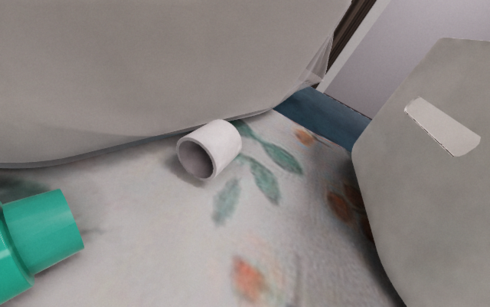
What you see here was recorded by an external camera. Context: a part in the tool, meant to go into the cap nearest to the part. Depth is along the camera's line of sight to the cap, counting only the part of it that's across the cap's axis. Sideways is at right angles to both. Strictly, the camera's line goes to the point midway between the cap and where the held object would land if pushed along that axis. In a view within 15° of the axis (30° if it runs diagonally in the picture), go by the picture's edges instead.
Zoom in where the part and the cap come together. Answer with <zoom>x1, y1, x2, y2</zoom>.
<zoom>0, 27, 280, 307</zoom>
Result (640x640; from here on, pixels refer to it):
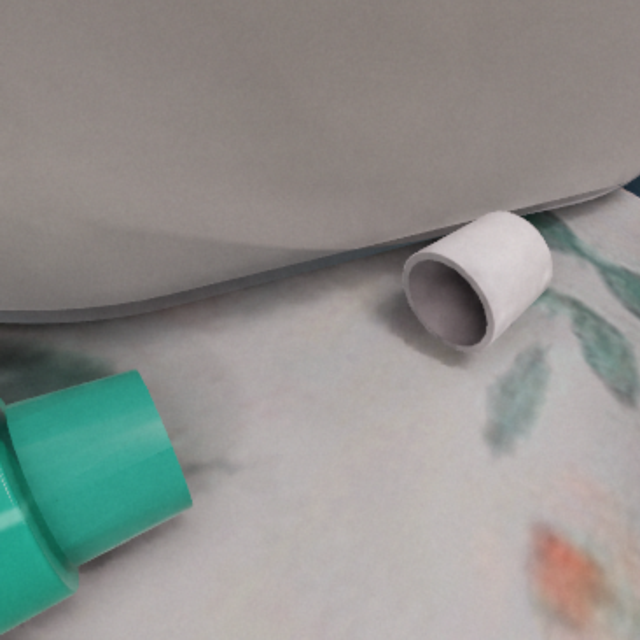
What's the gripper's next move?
Swing the part's rear end 15° down in the image, pivoting on its leading end. Move the part 7.6 mm down in the image and 6.2 mm toward the camera. Then slide it straight in.
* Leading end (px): x=165, y=437
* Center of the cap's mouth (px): x=446, y=305
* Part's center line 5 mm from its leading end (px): x=108, y=460
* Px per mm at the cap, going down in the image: 4.9
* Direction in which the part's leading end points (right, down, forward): [0.58, -0.25, 0.77]
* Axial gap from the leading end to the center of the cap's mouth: 42.5 mm
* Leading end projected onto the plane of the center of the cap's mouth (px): x=410, y=285
